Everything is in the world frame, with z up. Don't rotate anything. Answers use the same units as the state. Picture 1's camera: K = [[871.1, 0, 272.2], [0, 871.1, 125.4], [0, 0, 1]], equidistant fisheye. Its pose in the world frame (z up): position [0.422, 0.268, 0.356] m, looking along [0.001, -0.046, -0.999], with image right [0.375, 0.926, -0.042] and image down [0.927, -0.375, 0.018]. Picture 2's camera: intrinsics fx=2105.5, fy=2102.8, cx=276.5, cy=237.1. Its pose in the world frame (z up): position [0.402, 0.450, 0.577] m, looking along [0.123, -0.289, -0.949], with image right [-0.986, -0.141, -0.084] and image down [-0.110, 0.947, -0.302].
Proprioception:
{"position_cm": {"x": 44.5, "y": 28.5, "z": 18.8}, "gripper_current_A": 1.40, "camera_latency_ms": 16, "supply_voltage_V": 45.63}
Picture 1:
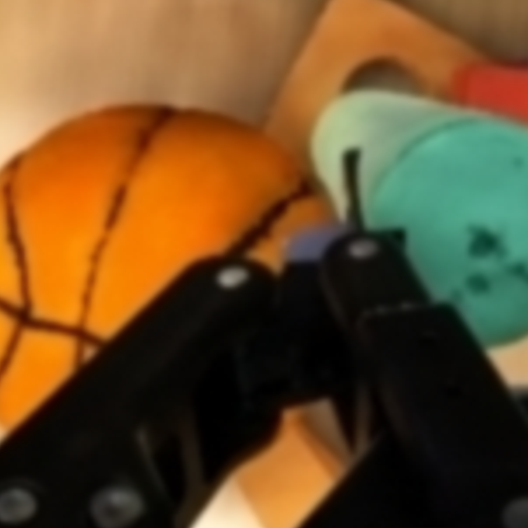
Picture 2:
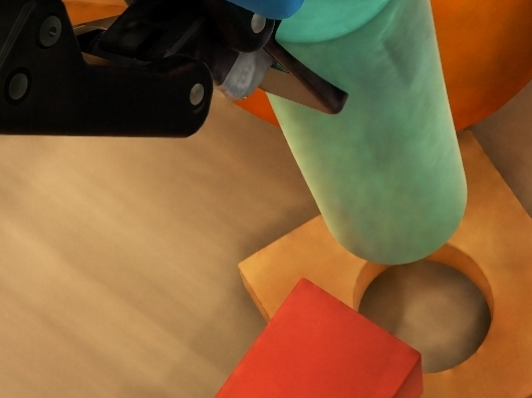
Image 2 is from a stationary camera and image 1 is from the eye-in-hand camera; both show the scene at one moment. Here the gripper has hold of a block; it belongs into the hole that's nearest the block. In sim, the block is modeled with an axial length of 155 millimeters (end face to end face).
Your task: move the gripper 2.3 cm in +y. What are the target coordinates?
{"x": 44.5, "y": 30.8, "z": 18.8}
